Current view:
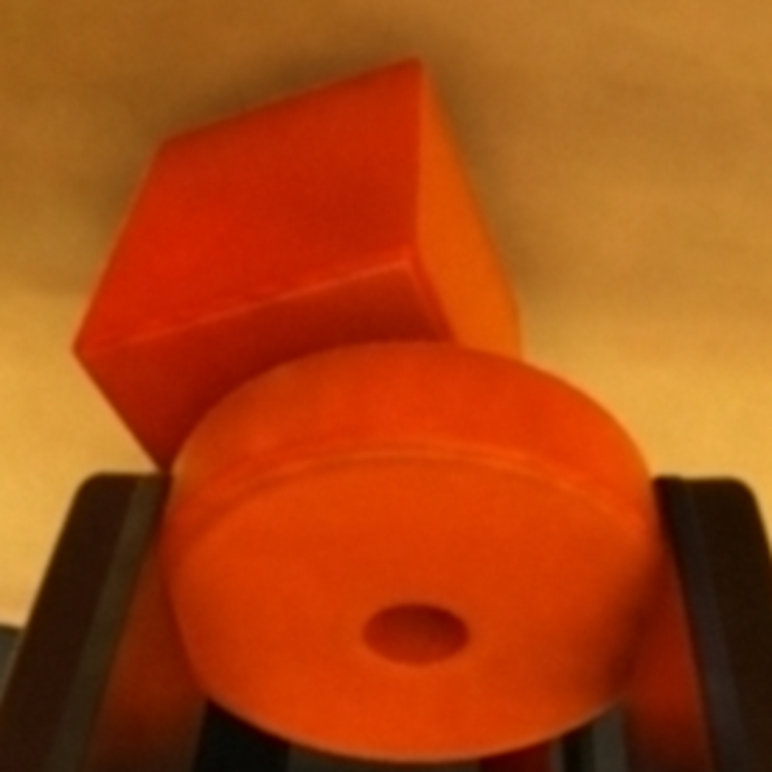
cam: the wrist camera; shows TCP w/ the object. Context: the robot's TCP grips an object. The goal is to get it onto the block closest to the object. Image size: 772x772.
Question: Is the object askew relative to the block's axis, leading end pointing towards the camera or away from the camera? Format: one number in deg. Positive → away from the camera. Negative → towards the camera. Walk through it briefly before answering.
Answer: If it were straight, the object would be seen about 51° from end-on
It's seen about 48° from end-on
Its tail end leans 51 - 48 = 3° towards the camera, so its leading end points away from the camera
=> 3
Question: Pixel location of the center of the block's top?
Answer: [316, 457]
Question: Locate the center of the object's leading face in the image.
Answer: [412, 530]
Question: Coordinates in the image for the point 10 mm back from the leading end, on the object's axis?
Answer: [408, 635]
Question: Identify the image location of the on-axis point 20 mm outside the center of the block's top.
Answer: [289, 675]
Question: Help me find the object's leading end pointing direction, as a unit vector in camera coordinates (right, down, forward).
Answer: [0.04, -0.56, 0.83]
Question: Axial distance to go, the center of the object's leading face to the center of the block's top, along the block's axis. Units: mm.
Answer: 5.6 mm
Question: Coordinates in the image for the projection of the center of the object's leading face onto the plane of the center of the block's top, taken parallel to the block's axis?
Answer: [414, 475]
